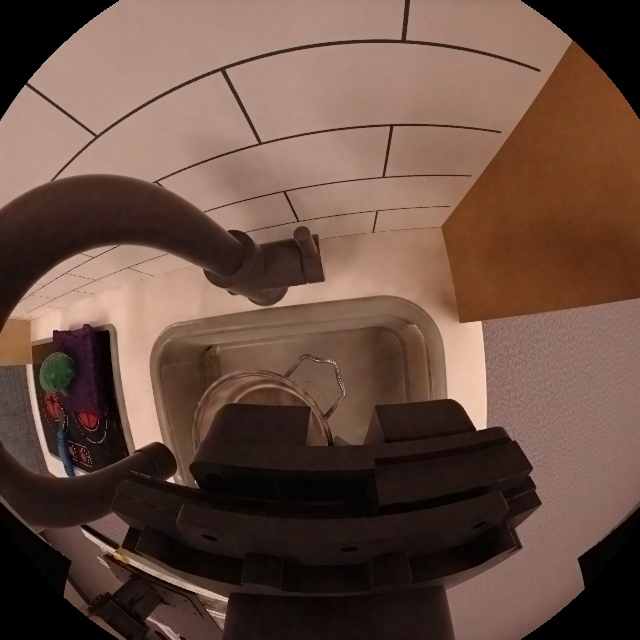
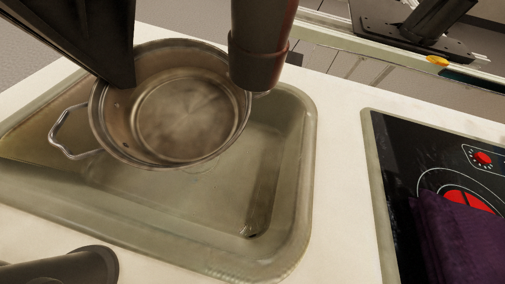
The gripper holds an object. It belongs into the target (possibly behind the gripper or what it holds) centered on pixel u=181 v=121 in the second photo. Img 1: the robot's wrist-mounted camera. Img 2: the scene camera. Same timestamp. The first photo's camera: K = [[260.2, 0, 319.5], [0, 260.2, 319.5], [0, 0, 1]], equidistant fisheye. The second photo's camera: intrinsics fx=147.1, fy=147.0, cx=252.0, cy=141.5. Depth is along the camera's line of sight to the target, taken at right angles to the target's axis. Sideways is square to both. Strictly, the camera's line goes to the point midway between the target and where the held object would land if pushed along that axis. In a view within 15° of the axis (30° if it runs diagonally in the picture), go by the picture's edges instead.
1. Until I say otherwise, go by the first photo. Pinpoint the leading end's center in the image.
[271, 439]
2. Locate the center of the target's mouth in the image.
[282, 431]
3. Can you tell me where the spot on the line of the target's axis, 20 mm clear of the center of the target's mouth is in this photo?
[275, 441]
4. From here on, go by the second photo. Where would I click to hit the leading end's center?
[189, 115]
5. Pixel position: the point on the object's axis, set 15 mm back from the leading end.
[183, 105]
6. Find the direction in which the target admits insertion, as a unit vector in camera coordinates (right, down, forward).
[-0.12, 0.48, 0.87]
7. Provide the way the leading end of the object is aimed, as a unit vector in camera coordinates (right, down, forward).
[-0.14, 0.32, 0.94]
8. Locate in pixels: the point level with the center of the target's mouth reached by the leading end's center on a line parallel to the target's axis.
[191, 120]
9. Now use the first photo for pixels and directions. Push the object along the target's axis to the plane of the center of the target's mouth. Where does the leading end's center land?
[274, 435]
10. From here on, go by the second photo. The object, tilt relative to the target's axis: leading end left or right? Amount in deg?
right, 4°
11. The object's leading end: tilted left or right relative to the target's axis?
right
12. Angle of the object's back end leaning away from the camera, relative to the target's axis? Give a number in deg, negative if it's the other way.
-9
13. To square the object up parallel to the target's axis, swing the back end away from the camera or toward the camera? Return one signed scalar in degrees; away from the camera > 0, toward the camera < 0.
9
